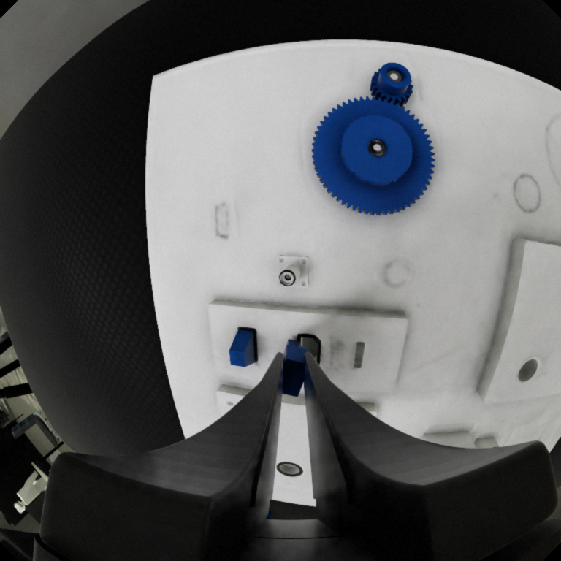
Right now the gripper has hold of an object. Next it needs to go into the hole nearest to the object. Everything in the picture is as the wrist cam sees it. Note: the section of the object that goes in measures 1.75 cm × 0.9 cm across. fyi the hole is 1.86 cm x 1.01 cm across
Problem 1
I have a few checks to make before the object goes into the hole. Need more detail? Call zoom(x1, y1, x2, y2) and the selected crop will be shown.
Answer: zoom(240, 300, 340, 400)
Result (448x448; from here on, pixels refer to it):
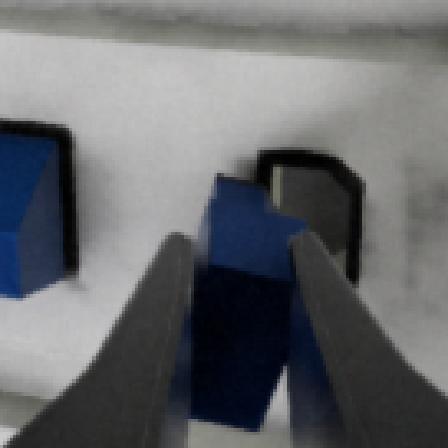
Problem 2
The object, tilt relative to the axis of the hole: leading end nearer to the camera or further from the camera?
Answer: further
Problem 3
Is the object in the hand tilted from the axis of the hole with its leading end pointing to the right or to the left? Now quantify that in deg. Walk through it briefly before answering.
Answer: Leading end at x=232, y=240
20 mm back along its center line: x=234, y=327
If it were straight, that would be at x=197, y=326
The difference has a component of 35.0 px to the right
At about 8.99 px/mm, that's 35.0 / 8.99 = 3.9 mm
Its tail end leans asin(3.9 / 20) = 11° that way, so its leading end points to the left
Final answer: left, 11°
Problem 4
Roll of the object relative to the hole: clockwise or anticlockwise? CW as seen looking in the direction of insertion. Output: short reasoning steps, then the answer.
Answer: Across its leading end, its midline runs from x=197, y=231 to x=266, y=248
Matched to the hole, that would run from x=196, y=239 to x=268, y=240
So it's rolled about 15° clockwise
Final answer: clockwise
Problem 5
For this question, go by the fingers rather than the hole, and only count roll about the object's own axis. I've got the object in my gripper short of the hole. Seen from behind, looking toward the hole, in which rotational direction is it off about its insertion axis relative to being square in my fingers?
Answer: Clockwise
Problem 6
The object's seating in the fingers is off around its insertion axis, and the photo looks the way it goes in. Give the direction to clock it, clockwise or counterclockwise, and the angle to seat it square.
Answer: counterclockwise, 15°
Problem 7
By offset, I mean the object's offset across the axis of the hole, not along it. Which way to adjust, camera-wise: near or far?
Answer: Near.
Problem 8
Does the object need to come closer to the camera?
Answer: Yes.
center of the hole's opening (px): x=308, y=232
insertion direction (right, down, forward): [0.23, -0.24, 0.94]
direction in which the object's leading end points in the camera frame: [0.03, -0.24, 0.97]
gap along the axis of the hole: 3.6 mm
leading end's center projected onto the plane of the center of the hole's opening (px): x=237, y=226
